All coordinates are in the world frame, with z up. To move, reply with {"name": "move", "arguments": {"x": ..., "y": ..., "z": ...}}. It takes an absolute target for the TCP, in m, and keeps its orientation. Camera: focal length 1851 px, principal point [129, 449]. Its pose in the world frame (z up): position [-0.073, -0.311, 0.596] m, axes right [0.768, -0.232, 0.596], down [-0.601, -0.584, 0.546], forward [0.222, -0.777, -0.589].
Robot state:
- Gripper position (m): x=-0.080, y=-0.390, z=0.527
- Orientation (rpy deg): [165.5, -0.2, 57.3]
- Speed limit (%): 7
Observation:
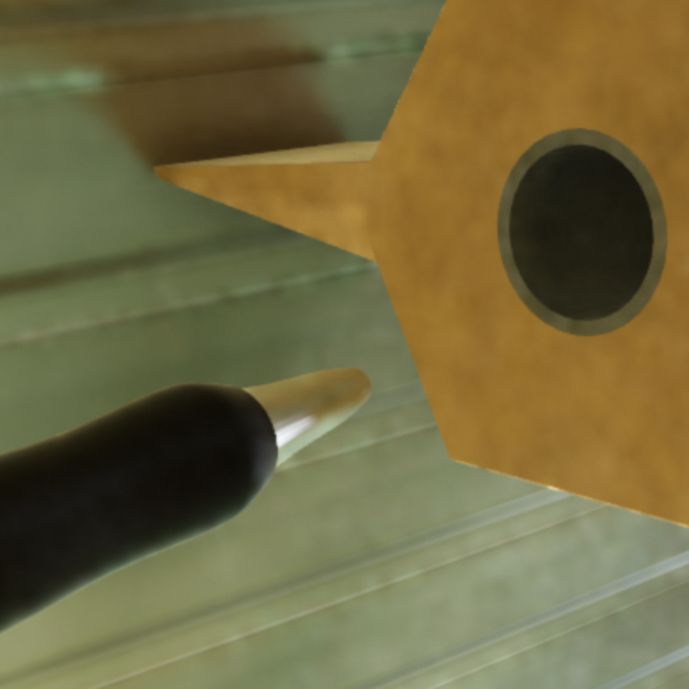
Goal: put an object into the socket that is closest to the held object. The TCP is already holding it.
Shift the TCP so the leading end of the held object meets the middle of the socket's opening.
{"name": "move", "arguments": {"x": -0.059, "y": -0.388, "z": 0.530}}
